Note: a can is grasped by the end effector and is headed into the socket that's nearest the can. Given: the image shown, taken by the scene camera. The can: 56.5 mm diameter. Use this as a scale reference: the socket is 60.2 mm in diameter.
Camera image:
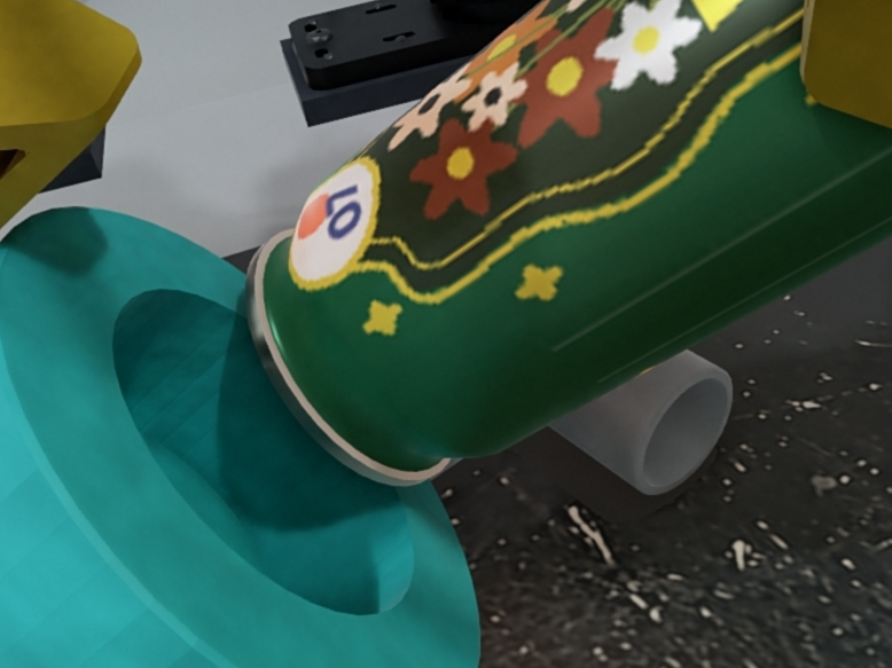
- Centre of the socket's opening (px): (279,441)
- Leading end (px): (355,356)
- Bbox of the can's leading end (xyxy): [243, 236, 447, 485]
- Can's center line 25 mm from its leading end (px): (457,287)
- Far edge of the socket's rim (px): (332,393)
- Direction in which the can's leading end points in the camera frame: [-0.75, 0.47, 0.46]
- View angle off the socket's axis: 64.4°
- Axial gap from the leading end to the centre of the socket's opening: 7 mm
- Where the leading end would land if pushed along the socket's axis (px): (328,380)
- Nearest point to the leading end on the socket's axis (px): (312,413)
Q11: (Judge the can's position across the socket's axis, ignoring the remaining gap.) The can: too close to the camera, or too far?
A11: Too far
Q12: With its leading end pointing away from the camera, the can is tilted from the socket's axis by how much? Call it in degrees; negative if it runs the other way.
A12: 13.2
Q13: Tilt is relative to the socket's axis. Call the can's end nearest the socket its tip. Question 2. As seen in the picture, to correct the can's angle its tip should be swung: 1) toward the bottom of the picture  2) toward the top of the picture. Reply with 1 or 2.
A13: 1
